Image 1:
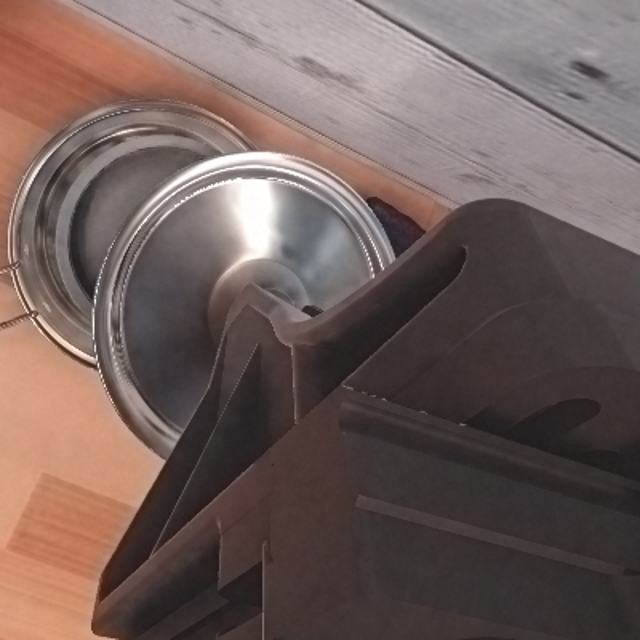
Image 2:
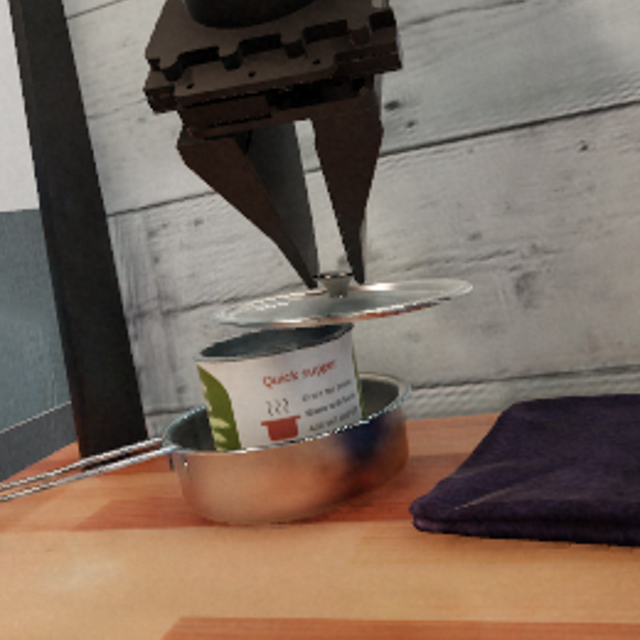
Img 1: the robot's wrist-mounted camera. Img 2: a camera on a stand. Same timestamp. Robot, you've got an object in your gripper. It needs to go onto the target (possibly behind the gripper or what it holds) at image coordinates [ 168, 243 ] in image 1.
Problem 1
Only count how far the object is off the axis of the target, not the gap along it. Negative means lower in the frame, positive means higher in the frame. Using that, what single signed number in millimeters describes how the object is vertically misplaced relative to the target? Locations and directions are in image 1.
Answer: -20.1 mm
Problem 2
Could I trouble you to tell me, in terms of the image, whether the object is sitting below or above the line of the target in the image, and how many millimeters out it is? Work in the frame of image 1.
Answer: Below, 20.1 mm
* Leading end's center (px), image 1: (255,311)
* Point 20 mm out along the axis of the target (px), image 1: (176,247)
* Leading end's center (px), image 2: (340,308)
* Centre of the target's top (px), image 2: (275,337)
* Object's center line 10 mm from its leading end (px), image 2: (336,281)
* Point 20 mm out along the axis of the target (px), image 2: (265,287)
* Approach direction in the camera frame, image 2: [0.20, 0.98, -0.02]
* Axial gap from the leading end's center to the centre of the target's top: 8.6 mm
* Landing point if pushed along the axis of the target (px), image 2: (345,331)
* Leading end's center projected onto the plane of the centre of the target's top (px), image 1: (249,306)
